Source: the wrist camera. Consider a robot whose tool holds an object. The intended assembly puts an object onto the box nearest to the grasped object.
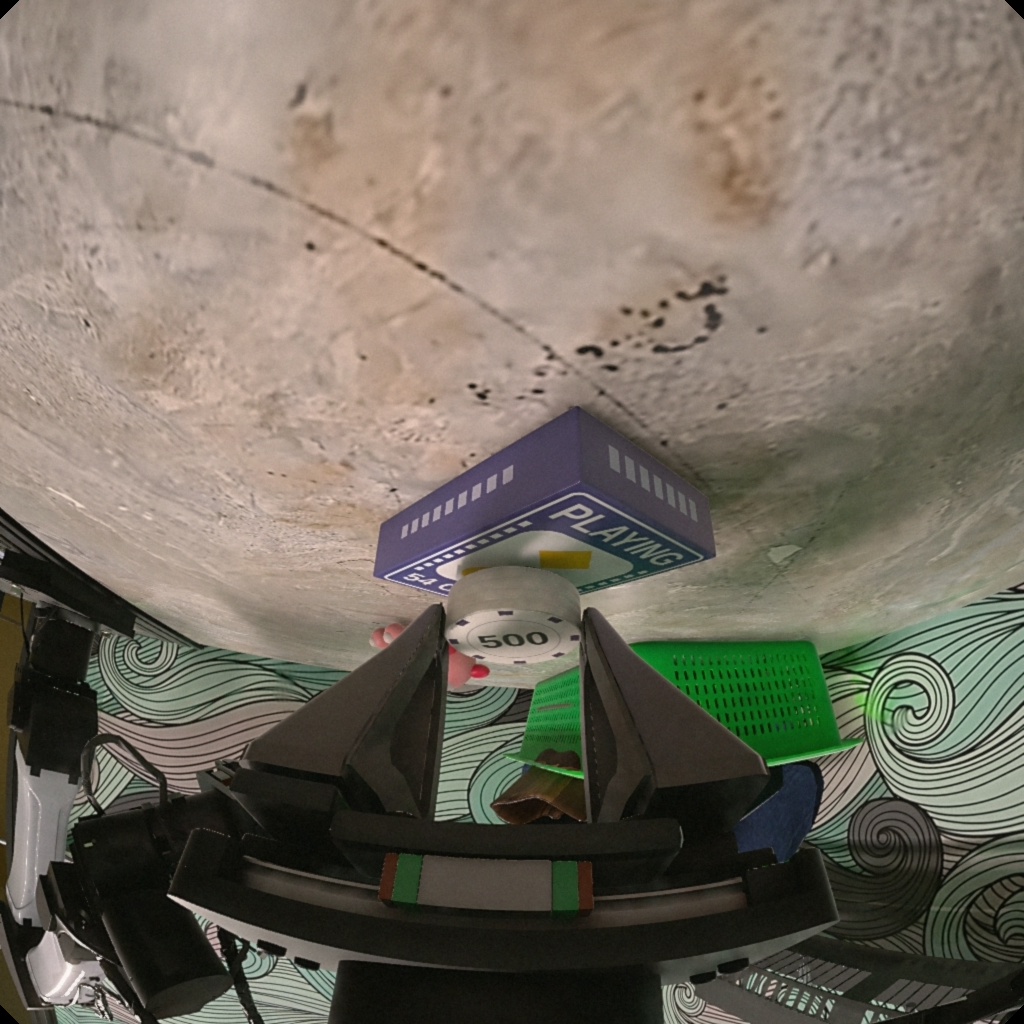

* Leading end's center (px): (514, 600)
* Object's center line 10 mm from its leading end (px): (513, 630)
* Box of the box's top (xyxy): [371, 480, 718, 614]
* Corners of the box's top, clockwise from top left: (371, 576), (581, 480), (718, 558), (508, 614)
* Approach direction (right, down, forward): [0.04, -0.90, 0.44]
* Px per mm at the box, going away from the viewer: 1.1
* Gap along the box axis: 7 mm
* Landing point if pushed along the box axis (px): (514, 577)
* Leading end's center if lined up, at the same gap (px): (532, 594)
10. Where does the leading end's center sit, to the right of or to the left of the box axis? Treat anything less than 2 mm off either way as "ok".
Left
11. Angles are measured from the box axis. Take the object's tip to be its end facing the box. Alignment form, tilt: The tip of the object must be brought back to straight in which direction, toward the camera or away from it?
The tip must be brought back 13° toward the camera.
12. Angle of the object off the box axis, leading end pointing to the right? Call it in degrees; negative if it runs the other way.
-1
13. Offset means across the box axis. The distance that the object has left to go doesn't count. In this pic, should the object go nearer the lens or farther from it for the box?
Nearer
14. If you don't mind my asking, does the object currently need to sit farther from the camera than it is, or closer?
closer
